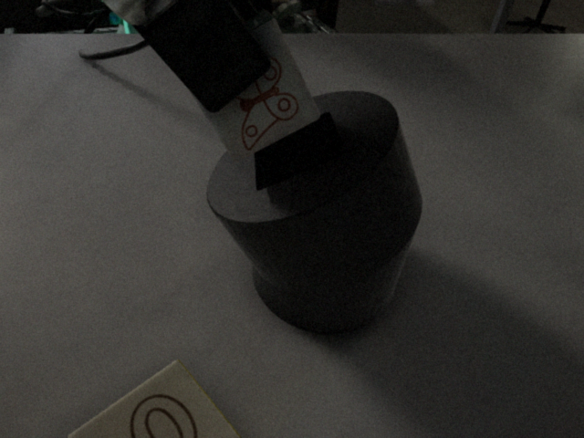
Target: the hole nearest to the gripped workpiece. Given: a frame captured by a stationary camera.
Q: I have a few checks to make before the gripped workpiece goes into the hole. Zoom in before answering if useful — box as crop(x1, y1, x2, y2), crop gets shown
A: crop(190, 70, 370, 250)
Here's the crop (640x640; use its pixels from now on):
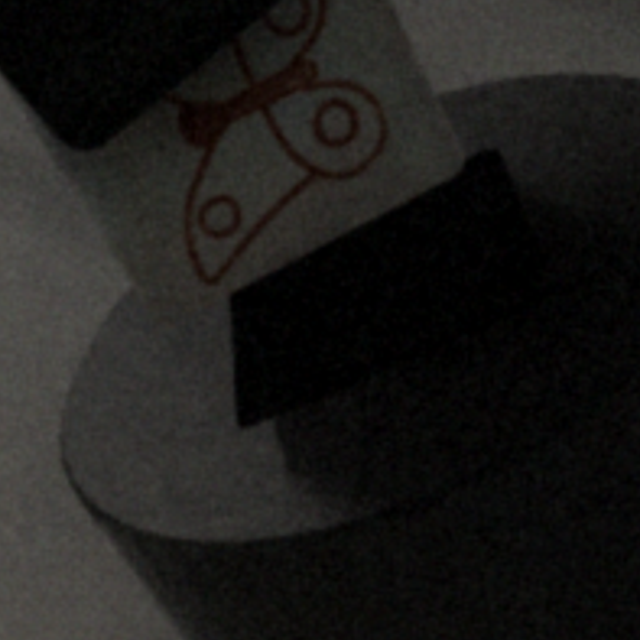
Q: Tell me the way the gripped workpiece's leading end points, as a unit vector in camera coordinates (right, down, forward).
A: [0.44, 0.73, 0.52]
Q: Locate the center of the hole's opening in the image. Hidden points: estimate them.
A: (375, 279)
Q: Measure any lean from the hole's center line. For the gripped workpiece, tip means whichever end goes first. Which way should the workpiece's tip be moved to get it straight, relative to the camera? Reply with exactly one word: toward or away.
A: away
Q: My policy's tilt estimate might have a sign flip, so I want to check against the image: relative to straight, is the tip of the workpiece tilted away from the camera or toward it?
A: The tip is tilted toward the camera.
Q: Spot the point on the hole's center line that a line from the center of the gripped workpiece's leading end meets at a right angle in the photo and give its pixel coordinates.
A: (326, 182)
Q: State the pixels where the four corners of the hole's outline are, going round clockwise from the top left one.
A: (228, 265), (497, 142), (558, 296), (236, 434)
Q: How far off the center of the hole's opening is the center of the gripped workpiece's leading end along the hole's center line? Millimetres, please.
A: 11.4 mm
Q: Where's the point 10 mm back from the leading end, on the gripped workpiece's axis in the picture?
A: (244, 102)
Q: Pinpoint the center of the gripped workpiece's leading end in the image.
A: (296, 197)
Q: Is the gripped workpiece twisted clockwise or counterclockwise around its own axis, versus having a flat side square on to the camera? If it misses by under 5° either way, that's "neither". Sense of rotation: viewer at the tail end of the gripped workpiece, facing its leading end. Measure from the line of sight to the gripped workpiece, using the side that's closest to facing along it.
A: neither
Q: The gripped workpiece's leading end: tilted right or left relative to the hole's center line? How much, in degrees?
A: Right, 1.1°
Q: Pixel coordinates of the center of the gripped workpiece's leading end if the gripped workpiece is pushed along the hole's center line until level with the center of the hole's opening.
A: (346, 292)
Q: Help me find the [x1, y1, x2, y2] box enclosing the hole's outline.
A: [228, 142, 558, 434]
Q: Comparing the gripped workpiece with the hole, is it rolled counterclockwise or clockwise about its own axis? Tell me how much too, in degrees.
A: Counterclockwise, 5.4°
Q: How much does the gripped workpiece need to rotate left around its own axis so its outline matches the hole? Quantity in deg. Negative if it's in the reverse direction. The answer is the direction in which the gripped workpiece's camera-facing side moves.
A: 5.4
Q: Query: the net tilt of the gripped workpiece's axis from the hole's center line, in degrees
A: 5.9°
